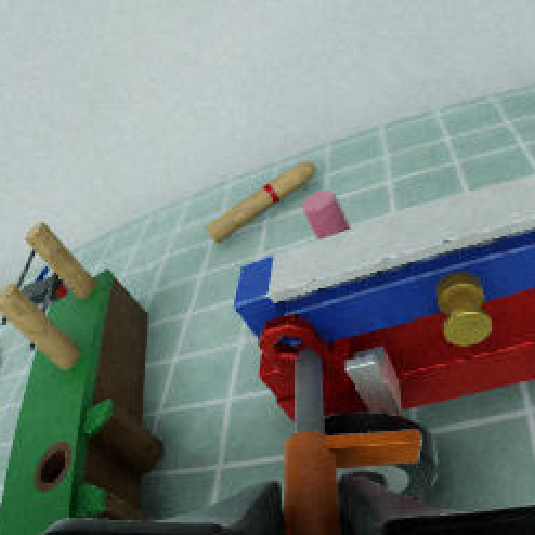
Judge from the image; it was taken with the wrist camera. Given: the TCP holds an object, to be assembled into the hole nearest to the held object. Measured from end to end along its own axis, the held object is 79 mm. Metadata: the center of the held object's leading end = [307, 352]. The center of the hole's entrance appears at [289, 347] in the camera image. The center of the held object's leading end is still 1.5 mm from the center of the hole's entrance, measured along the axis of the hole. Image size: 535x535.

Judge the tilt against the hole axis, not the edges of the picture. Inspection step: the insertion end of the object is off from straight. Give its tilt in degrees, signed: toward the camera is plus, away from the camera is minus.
-8.1°
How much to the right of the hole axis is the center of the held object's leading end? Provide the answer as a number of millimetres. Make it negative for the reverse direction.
5.9
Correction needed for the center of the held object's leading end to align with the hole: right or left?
left
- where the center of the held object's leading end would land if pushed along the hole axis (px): [308, 348]
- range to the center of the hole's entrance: 16.0 cm
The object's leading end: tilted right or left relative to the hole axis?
left
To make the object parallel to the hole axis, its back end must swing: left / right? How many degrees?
left, 2.9 degrees
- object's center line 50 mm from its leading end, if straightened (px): [299, 498]
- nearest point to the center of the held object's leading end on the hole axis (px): [289, 351]
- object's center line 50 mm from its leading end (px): [311, 485]
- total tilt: 8.6 degrees
